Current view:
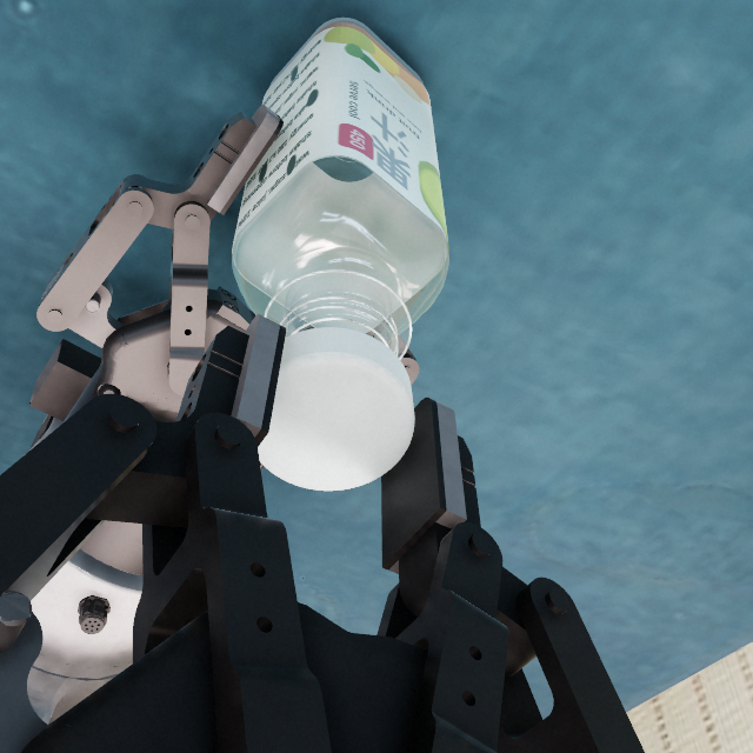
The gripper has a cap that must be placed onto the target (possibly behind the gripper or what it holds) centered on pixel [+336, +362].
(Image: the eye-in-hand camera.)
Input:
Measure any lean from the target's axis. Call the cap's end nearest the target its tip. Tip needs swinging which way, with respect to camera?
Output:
Toward the camera.
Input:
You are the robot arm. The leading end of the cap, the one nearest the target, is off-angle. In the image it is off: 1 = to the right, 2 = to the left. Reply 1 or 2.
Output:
2
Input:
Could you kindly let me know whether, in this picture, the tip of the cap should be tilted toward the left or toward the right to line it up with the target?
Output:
The tip should be tilted toward the right.
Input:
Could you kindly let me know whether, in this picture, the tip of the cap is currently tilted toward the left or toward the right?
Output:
The tip is tilted toward the left.
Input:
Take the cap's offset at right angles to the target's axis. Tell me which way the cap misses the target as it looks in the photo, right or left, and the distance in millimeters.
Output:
Left, 1.2 millimeters
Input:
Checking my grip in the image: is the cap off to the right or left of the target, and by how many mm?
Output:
Left, 1.2 mm
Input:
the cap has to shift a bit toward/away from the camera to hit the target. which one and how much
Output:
away, 20.1 mm
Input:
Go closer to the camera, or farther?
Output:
Farther.
